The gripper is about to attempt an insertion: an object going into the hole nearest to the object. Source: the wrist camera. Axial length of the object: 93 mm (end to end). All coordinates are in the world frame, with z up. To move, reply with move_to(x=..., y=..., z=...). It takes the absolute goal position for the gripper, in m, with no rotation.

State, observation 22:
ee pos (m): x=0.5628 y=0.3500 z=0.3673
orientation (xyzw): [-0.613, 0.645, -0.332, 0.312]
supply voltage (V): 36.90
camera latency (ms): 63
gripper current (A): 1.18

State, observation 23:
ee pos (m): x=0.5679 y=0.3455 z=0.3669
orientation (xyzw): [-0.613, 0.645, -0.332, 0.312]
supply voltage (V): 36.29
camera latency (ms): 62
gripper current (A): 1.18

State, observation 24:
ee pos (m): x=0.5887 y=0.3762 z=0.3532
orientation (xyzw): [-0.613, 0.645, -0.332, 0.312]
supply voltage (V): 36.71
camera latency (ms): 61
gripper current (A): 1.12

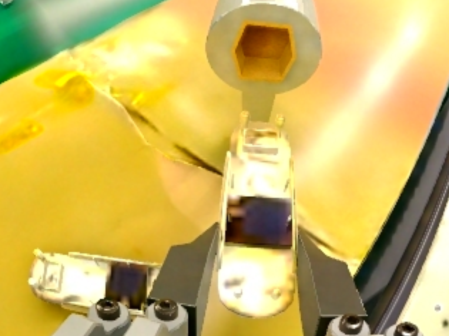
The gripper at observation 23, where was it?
x=0.5679 y=0.3455 z=0.3669
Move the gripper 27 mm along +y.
move_to(x=0.5887, y=0.4032, z=0.3532)
